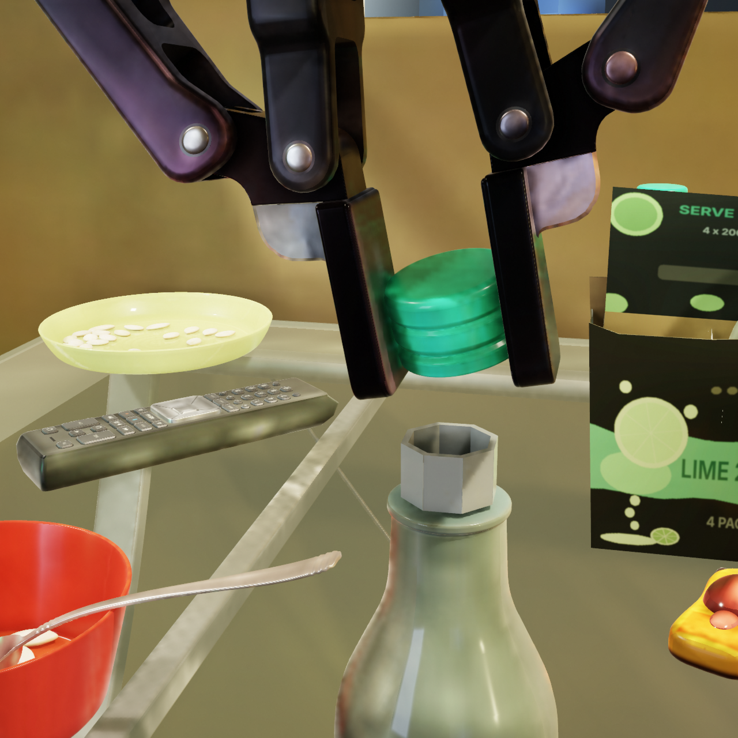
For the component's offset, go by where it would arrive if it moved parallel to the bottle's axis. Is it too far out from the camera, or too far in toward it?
Too far in toward the camera, 4.8 mm.
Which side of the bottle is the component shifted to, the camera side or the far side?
The camera side, 4.8 mm.
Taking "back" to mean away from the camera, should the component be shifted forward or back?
back
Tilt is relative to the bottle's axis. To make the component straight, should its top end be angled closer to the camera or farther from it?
It should be angled farther from the camera.
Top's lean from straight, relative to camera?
10° toward the camera.
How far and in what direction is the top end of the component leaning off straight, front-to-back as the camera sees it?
10° toward the camera
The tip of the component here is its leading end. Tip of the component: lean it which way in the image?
Left
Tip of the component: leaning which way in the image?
Right
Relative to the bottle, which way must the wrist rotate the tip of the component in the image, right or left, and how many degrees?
Left, 13 degrees
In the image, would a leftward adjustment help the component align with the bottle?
Yes
